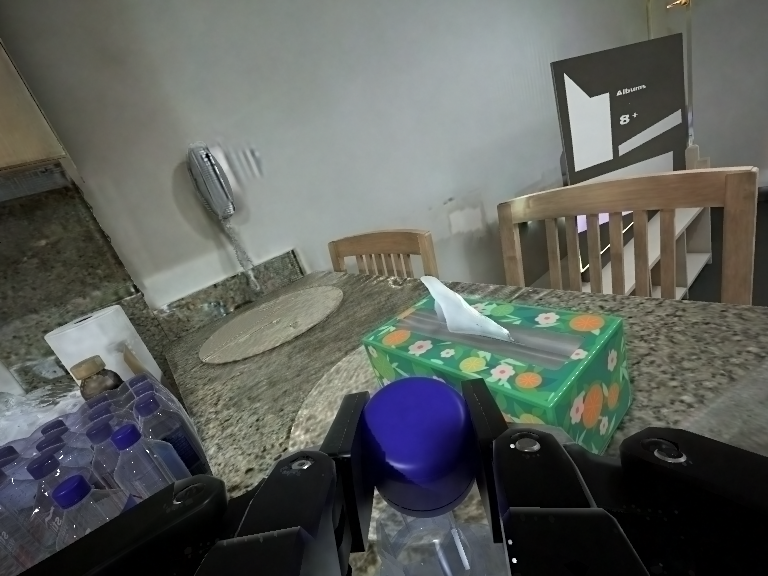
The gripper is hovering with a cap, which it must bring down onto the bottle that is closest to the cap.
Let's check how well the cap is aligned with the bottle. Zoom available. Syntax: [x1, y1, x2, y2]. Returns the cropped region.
[290, 306, 560, 576]
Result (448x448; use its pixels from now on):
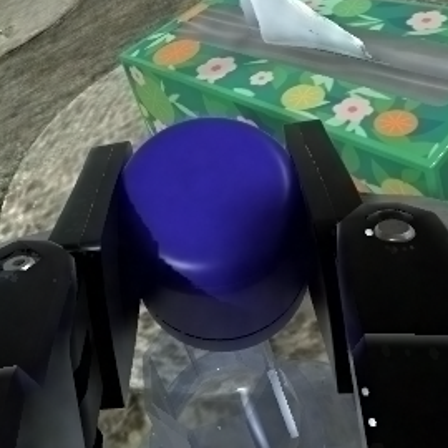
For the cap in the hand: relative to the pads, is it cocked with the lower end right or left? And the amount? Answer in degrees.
1° right
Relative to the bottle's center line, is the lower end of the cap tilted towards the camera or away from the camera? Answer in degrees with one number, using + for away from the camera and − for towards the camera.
16
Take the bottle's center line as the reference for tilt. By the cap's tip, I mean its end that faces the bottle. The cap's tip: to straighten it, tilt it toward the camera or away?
Toward, by 16°.
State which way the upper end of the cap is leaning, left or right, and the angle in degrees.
Right, 4 degrees
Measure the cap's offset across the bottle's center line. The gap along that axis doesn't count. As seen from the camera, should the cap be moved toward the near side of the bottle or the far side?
near
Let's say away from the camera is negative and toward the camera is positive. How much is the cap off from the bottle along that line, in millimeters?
-3.3 mm
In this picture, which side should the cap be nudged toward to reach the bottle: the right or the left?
It should be nudged toward the left.
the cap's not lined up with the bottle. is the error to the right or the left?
to the right
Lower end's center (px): (220, 256)
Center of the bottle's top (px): (205, 362)
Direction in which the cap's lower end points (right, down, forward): [0.18, 0.81, 0.56]
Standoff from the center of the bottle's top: 16.0 mm
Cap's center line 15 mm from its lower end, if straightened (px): (194, 187)
